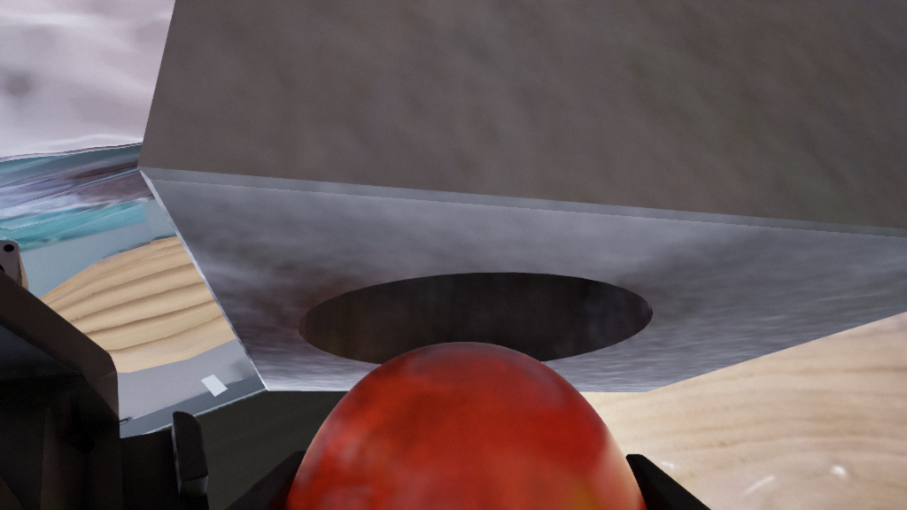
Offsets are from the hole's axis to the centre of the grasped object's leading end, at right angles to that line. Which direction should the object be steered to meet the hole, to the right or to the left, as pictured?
It should be steered to the right.

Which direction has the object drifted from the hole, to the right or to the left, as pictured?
It has drifted to the left.

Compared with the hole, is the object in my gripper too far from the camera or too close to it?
It's too close to the camera.

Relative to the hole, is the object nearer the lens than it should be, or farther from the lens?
Nearer

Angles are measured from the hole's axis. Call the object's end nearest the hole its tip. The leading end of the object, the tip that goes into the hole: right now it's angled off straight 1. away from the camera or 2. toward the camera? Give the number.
2
